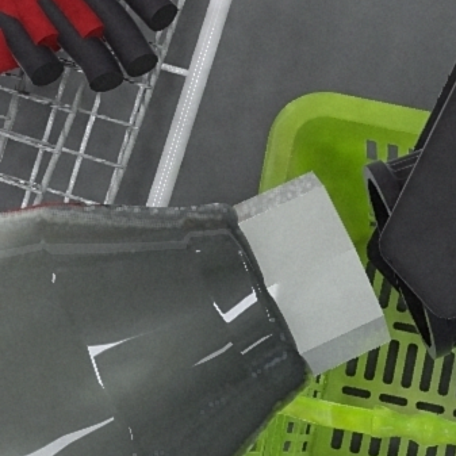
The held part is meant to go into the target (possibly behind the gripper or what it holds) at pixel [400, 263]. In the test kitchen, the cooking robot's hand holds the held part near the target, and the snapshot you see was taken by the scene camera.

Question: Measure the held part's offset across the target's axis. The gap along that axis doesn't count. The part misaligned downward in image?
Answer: No
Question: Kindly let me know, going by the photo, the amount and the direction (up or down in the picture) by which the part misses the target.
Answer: Up, 3 mm
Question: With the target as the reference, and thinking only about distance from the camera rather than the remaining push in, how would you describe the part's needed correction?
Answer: Further from the camera
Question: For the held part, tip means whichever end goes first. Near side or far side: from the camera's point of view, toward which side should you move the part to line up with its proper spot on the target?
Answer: Far side
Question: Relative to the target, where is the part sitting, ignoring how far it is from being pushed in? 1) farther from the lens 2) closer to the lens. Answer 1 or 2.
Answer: 2
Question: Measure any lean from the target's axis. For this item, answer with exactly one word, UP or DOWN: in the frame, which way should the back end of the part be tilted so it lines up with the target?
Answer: UP
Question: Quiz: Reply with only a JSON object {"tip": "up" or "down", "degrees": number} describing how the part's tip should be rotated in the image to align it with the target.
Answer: {"tip": "down", "degrees": 4}
